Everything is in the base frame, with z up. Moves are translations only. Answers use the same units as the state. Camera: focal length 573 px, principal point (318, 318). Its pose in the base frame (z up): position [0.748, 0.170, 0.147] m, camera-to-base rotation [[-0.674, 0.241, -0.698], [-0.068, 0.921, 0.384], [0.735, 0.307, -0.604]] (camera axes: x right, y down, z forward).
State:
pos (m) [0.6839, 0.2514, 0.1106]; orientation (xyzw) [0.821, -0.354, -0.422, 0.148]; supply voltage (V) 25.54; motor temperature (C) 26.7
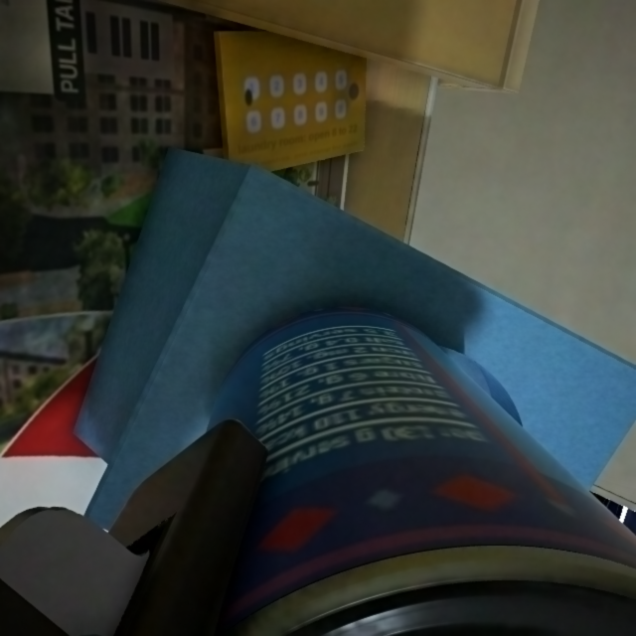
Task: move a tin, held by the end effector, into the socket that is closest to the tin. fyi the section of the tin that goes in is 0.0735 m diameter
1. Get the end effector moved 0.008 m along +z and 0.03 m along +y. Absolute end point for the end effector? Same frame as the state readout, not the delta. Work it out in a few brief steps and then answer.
Now at [0.6839, 0.2514, 0.1106]
Move by [0.0000, 0.0300, 0.0080]
x: 0.6839 + 0.0000 = 0.6839
y: 0.2514 + 0.0300 = 0.2814
z: 0.1106 + 0.0080 = 0.1186
Final answer: [0.6839, 0.2814, 0.1186]

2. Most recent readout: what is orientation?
[0.821, -0.354, -0.422, 0.148]

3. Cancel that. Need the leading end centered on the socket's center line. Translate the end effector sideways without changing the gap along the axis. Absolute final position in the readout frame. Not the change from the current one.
[0.6723, 0.2630, 0.1246]
